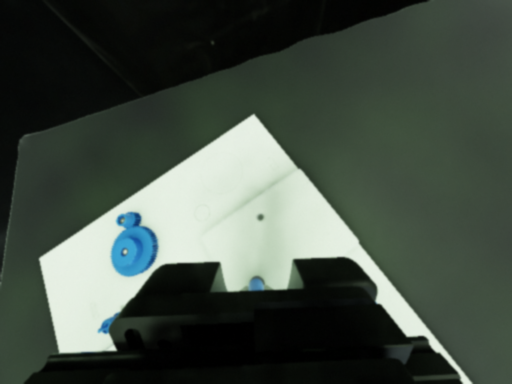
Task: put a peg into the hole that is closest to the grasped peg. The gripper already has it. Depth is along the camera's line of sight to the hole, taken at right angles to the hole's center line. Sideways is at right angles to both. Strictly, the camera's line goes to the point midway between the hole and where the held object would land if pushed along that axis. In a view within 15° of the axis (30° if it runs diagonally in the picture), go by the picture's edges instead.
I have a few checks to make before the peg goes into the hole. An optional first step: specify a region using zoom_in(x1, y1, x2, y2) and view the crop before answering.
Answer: zoom_in(210, 240, 310, 340)
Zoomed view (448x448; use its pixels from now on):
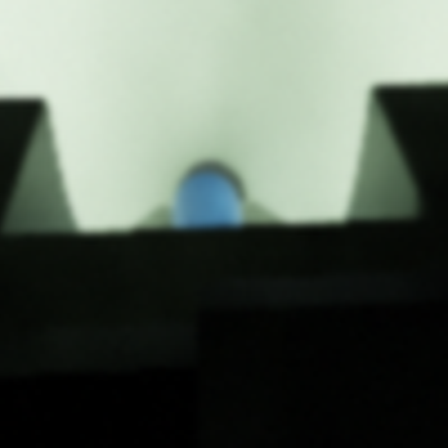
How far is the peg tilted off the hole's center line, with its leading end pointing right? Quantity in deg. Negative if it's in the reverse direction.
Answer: -7
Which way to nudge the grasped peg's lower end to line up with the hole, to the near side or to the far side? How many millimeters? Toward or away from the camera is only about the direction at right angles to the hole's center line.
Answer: 0.5 mm to the near side
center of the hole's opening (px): (211, 198)
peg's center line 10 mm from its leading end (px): (206, 223)
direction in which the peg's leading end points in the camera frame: [-0.01, 0.22, 0.98]
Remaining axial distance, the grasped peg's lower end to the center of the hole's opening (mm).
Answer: Can't tell exactly at this size: roughly 0 to 20 mm. A closer look would help.
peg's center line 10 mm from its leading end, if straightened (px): (200, 223)
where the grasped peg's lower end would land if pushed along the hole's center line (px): (208, 199)
